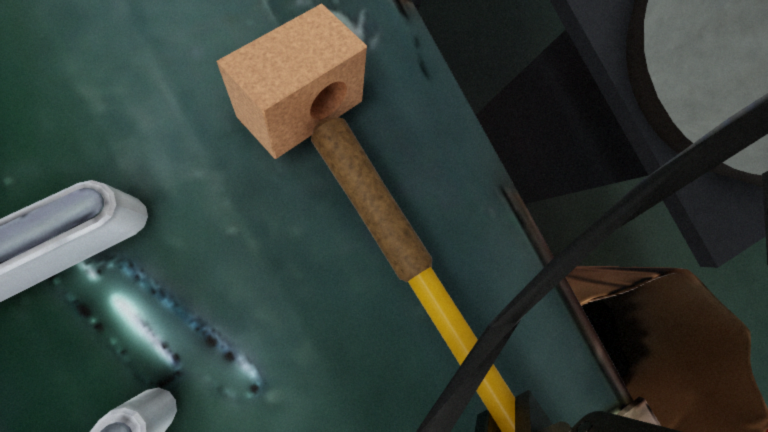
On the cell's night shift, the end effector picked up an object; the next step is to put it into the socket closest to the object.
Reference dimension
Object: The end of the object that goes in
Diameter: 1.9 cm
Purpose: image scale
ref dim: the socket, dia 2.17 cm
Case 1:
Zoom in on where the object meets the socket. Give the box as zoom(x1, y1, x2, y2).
zoom(230, 70, 440, 280)
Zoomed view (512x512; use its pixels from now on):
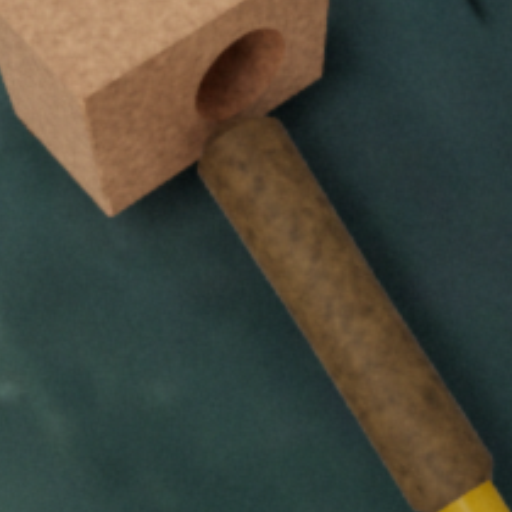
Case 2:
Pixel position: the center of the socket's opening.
(241, 75)
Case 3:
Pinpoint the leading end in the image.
(232, 137)
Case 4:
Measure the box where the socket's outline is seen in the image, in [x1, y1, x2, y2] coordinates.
[195, 27, 284, 120]
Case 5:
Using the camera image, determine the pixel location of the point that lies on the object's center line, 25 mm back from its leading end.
(298, 239)
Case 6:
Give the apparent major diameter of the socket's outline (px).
116
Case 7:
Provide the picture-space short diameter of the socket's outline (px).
57
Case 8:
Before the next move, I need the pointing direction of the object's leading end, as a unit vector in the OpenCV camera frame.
[-0.53, -0.82, 0.20]
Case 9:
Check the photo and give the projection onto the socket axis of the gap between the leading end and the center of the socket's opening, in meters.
0.0035
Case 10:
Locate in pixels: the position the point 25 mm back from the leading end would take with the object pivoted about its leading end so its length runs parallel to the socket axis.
(316, 223)
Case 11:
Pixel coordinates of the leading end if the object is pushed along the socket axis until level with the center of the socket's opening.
(221, 125)
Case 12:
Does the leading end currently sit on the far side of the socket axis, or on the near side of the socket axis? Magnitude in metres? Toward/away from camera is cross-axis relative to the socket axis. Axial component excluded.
0.0083 m to the far side
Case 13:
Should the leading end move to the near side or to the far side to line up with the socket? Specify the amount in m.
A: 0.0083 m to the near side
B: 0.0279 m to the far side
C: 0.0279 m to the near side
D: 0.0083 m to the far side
A
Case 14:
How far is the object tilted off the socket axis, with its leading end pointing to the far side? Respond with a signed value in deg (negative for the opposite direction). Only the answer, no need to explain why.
0
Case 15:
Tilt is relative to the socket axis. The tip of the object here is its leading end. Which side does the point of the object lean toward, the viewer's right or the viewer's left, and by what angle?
The viewer's right, 10°
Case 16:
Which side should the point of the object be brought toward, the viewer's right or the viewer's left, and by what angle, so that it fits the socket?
The viewer's left, 10°
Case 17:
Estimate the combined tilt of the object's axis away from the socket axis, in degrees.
10
